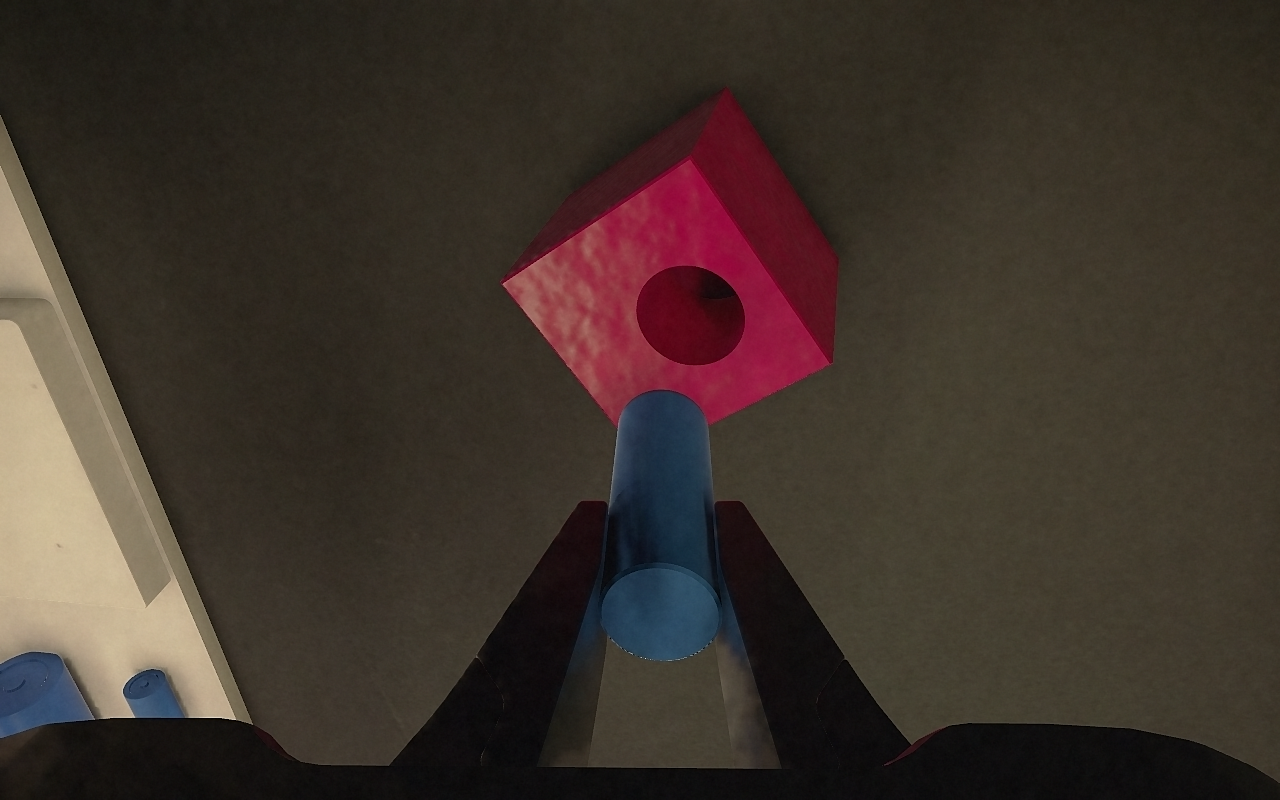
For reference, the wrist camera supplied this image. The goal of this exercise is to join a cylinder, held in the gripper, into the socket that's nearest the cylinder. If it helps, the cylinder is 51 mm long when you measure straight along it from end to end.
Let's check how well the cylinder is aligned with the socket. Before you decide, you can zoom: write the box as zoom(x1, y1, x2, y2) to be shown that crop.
zoom(220, 150, 870, 800)
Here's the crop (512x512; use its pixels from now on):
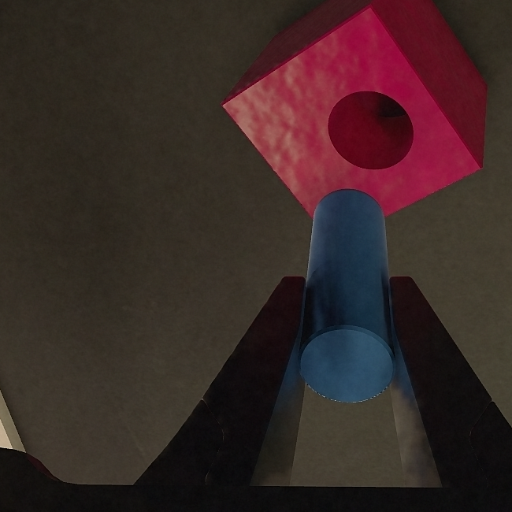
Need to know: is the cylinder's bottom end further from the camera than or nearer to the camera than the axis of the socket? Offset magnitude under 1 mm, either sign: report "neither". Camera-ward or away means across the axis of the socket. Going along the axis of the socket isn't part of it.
further
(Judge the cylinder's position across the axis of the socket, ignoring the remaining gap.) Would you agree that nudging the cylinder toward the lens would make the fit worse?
No
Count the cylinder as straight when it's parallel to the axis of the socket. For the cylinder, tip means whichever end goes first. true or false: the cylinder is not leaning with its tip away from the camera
false
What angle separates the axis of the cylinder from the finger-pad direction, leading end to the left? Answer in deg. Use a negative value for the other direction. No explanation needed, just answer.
-1
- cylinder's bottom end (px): (348, 220)
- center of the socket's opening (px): (370, 131)
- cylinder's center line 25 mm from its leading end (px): (347, 280)
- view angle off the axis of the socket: 28 degrees
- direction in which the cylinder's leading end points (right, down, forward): [0.03, -0.45, 0.89]
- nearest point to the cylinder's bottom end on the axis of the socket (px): (356, 171)
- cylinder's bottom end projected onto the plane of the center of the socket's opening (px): (363, 176)
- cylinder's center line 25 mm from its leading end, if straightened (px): (326, 287)
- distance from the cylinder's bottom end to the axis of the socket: 1.3 cm
